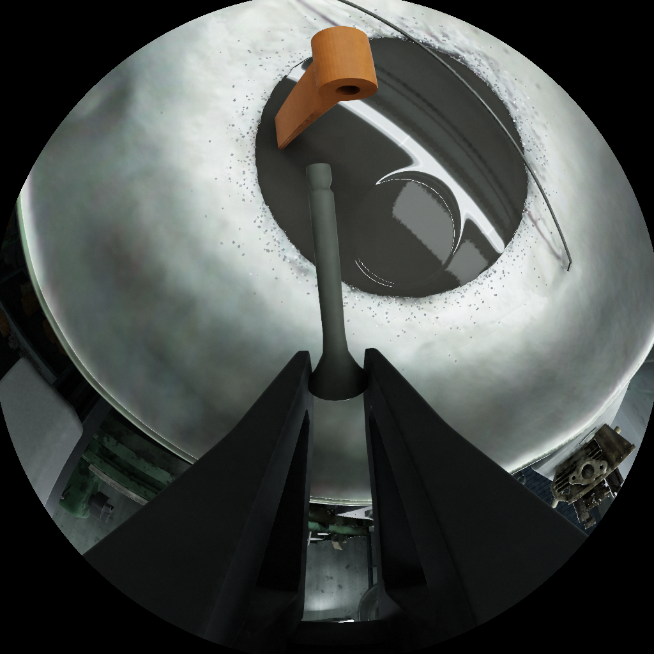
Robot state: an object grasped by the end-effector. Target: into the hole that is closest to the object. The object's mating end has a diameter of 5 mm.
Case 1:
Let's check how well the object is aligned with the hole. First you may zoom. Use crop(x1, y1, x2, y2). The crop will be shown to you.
crop(90, 30, 420, 360)
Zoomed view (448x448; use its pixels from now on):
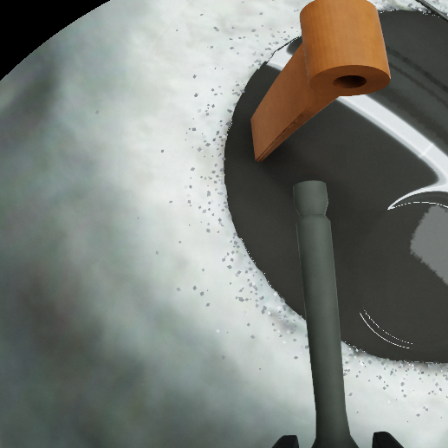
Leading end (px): (309, 185)
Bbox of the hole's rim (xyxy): [332, 75, 366, 88]
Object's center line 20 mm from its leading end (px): (322, 314)
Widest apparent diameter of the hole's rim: 34 px
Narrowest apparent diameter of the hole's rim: 13 px
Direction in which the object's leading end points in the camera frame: [-0.09, -0.92, -0.38]
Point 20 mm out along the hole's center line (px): (361, 177)
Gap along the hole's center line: 22 mm
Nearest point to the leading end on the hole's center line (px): (362, 189)
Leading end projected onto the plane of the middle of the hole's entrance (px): (294, 62)

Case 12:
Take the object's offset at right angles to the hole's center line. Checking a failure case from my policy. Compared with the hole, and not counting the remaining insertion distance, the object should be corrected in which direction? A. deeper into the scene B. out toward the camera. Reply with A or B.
A

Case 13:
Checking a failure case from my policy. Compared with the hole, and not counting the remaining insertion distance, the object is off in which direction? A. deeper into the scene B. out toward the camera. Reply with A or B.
B

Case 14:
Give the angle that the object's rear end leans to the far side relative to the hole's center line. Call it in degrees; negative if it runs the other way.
-8.7

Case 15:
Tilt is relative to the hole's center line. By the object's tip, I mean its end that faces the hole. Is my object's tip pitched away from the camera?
Yes.
